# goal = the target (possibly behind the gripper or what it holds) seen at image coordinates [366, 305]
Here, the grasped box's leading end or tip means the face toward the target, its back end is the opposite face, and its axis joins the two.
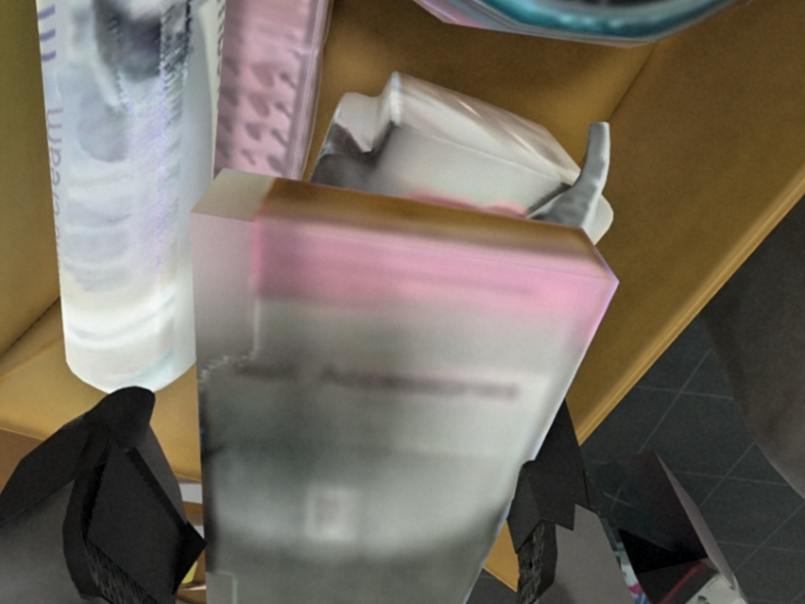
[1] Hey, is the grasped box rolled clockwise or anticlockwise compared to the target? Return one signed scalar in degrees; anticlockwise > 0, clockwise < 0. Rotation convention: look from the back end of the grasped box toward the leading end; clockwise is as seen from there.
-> 13

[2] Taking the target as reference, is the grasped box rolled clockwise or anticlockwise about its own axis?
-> Anticlockwise

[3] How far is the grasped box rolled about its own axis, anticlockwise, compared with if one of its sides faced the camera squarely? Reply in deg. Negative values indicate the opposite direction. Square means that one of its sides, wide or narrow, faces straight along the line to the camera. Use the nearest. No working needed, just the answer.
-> -5

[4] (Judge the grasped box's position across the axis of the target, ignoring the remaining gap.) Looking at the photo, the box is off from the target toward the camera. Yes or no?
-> Yes

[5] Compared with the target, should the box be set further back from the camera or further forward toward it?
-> Further back

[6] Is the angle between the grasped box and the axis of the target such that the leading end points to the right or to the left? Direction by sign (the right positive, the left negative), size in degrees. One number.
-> 0

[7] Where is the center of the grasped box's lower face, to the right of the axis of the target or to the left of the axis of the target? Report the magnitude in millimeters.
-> Right, 0.5 mm
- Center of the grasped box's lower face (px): [357, 436]
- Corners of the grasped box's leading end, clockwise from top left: [223, 167], [584, 222], [434, 590], [222, 564]
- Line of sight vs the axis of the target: 37°
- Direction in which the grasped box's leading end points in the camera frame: [0.04, -0.51, 0.86]

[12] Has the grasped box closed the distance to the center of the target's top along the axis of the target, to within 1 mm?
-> No
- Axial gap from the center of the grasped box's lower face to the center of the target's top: 62.4 mm
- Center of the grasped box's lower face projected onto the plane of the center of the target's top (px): [368, 297]
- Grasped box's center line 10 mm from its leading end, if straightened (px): [354, 470]
